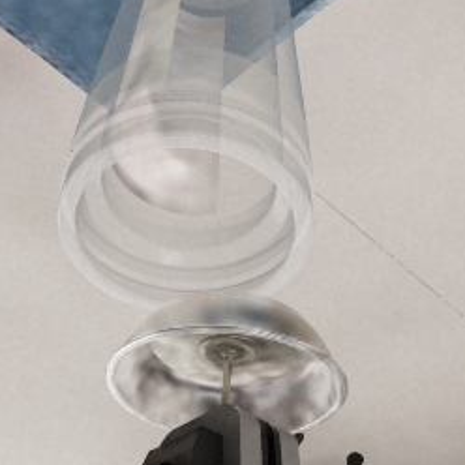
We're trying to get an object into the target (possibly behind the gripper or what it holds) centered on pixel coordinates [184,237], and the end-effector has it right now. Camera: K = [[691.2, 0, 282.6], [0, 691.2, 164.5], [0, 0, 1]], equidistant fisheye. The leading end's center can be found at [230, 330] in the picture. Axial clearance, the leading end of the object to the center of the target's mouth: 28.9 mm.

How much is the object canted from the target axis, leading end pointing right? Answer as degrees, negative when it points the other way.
+4

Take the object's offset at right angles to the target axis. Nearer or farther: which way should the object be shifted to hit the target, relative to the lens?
Farther

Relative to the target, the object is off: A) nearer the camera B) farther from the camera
A

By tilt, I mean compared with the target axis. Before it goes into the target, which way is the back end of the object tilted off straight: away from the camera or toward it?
The back end is tilted 4° away from the camera.

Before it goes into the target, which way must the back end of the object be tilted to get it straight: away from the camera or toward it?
The back end must be tilted 4° toward the camera.

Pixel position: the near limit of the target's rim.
[184, 148]

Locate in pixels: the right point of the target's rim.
[296, 240]

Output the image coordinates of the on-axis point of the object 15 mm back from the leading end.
[226, 394]

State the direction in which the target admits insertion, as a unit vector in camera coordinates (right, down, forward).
[-0.06, -0.64, 0.77]

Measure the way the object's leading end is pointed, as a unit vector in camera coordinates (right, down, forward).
[0.01, -0.69, 0.73]

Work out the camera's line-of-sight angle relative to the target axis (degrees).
46°

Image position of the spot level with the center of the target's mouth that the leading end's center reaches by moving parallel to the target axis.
[229, 231]

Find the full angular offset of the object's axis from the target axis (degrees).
5°
